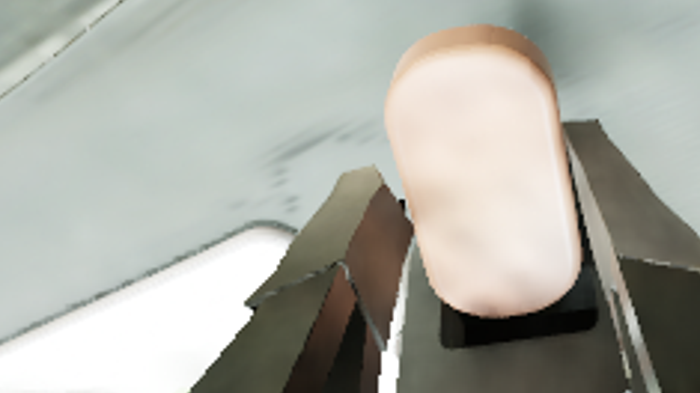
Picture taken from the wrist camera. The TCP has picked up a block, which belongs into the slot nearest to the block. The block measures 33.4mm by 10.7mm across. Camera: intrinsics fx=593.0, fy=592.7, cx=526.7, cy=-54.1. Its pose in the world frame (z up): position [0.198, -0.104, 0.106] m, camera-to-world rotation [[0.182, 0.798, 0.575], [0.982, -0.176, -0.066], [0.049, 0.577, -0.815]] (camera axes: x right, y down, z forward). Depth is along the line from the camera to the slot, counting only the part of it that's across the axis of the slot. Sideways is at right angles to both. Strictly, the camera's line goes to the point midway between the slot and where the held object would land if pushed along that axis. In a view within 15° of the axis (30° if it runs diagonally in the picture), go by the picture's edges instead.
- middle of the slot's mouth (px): [517, 307]
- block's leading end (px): [514, 298]
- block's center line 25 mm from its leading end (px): [495, 212]
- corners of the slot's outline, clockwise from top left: [442, 287], [591, 265], [600, 329], [438, 351]
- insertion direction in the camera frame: [0.18, 0.80, 0.58]
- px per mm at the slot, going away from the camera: 4.5
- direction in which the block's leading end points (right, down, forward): [0.15, 0.93, 0.33]
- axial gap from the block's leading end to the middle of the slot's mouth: 3.5 mm
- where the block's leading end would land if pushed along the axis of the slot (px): [517, 305]

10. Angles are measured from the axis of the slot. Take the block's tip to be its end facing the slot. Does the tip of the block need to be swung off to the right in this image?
Yes.

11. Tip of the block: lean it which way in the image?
Right

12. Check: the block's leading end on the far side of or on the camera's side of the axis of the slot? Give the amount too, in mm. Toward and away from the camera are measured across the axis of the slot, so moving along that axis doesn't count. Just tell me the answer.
0.4 mm to the far side

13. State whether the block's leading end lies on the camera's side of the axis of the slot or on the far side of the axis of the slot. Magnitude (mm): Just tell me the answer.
0.4 mm to the far side

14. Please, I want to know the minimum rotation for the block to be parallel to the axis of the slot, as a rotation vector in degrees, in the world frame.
[0, 16, 2]

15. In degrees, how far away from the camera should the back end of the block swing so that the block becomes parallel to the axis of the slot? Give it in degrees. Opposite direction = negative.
-14

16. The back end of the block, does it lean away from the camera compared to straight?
Yes

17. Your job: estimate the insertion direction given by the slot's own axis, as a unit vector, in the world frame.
[1.00, 0.00, 0.00]

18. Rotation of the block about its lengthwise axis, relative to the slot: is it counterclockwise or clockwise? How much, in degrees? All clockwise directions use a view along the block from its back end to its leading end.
2° counterclockwise

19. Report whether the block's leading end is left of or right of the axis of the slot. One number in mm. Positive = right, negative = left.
0.2
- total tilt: 16°
